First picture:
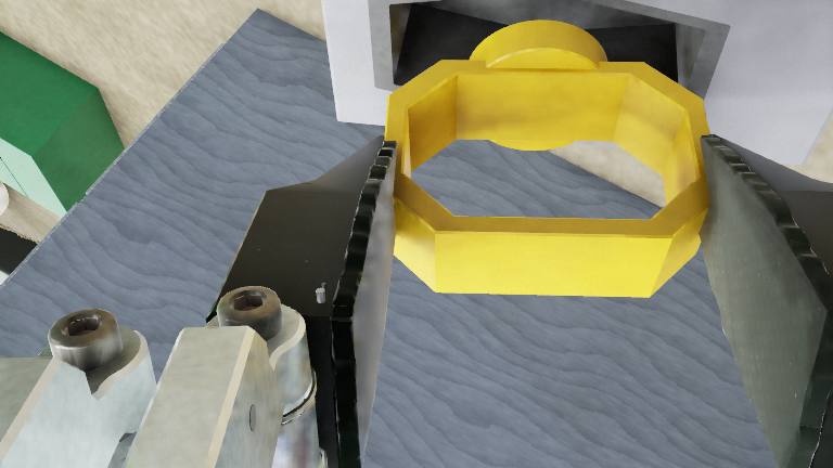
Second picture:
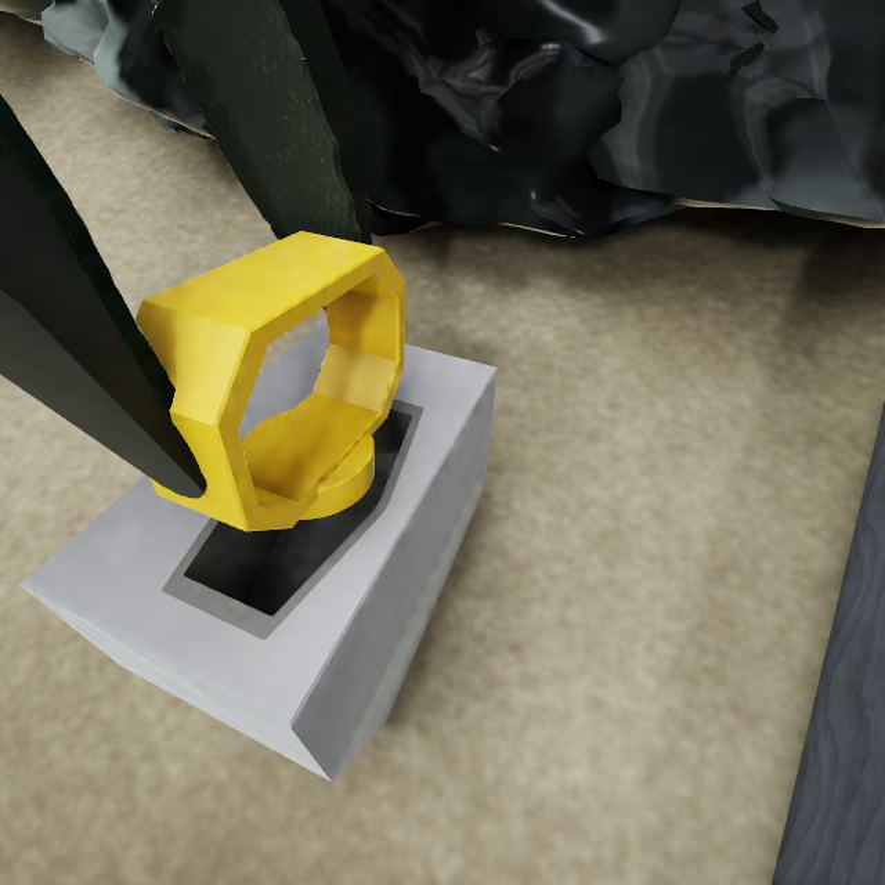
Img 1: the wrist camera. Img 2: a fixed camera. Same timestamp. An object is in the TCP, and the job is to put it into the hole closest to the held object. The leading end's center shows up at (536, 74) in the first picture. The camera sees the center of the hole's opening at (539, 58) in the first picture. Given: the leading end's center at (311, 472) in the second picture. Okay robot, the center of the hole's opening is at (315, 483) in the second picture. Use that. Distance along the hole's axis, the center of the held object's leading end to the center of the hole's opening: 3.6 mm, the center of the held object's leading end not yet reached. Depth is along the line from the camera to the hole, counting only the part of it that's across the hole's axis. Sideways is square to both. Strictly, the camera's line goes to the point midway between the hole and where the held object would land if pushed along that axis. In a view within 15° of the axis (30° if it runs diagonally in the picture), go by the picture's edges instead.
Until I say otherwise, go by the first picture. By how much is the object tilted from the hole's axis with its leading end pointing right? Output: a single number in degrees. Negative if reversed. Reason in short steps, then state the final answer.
Leading end at (536, 74)
30 mm back along its center line: (544, 216)
If it were straight, that would be at (523, 213)
The difference has a component of 20.7 px right
At about 6.77 px/mm, that's 20.7 / 6.77 = 3.1 mm
Its tail end leans asin(3.1 / 30) = 6° that way, so its leading end points left
Answer: -6
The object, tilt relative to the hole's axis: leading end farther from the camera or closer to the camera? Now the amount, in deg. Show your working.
If it were straight, the object would be seen about 43° from end-on
It's seen about 44° from end-on
Its tail end leans 44 - 43 = 1° farther from the camera, so its leading end points closer to the camera
Answer: 1 degree closer
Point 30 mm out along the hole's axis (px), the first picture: (527, 194)
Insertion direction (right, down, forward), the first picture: [0.14, -0.80, 0.58]
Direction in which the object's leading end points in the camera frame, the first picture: [0.04, -0.82, 0.57]
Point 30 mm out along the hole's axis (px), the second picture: (280, 357)
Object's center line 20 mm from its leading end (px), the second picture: (297, 385)
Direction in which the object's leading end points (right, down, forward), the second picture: [-0.06, 0.76, 0.64]
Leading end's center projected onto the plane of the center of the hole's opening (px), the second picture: (315, 484)
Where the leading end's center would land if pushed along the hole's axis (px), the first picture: (537, 59)
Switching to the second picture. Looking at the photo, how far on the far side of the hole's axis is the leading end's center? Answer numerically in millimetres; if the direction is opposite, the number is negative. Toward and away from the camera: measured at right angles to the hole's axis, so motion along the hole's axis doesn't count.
-0.3
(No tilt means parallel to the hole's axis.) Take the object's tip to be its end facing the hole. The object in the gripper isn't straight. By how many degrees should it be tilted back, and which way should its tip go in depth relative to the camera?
4°, tip away from the camera
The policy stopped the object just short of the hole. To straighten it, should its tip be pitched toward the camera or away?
Its tip should be pitched away from the camera.
